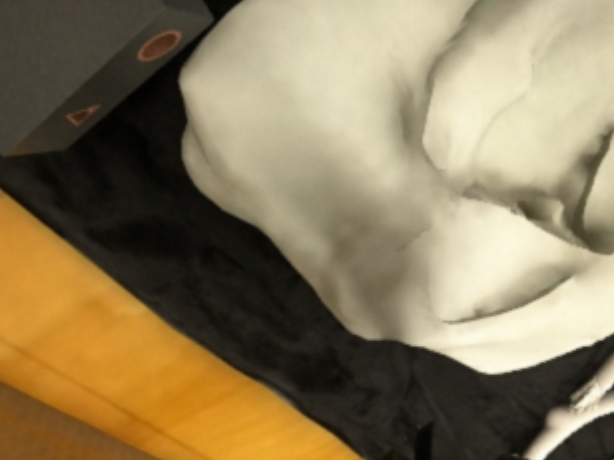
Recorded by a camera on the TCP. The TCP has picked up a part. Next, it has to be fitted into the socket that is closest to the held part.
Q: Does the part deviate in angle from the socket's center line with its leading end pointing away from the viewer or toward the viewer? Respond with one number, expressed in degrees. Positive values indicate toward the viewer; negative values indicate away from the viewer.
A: -24

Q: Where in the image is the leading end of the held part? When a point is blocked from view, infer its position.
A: [409, 428]

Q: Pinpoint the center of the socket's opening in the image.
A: [159, 46]

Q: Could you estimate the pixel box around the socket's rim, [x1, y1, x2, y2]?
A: [141, 33, 176, 58]

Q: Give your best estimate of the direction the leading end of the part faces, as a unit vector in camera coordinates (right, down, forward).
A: [-0.52, -0.84, 0.16]

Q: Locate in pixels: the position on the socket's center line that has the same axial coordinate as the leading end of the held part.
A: [403, 434]

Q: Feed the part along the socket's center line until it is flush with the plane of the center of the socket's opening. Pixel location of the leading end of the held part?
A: [169, 42]
